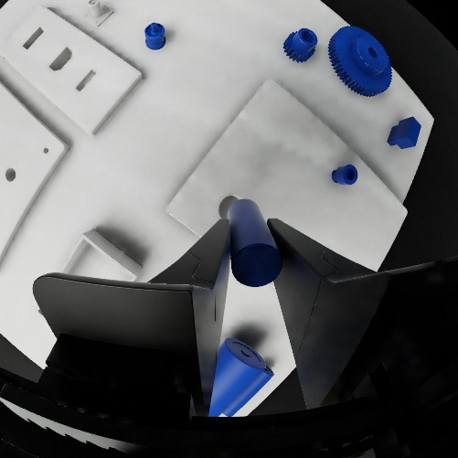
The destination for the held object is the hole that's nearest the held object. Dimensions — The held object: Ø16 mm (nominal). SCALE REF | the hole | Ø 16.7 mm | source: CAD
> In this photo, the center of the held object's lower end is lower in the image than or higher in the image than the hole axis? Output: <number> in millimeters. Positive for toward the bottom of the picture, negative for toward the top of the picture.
0.8
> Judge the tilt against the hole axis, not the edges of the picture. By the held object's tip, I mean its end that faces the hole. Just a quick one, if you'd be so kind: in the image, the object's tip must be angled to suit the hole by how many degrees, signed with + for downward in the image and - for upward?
+15°
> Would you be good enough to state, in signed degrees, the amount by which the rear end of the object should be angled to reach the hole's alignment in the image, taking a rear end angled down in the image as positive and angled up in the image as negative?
-15°
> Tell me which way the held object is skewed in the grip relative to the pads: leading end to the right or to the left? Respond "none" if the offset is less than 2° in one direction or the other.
none
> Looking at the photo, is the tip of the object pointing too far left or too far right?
It's pointing too far right.
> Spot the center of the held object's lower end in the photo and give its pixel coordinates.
(244, 214)
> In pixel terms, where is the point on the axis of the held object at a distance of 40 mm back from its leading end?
(254, 253)
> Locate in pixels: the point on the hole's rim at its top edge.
(233, 194)
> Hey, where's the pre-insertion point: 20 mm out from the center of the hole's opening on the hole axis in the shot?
(241, 212)
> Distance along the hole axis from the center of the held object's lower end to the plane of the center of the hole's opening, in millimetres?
Unclear from nearly end-on: about 18 to 34 mm. A side view would settle it.
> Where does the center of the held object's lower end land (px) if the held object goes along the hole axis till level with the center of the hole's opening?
(233, 211)
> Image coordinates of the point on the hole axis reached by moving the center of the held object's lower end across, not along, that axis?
(244, 212)
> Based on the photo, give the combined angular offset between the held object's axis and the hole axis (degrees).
17°
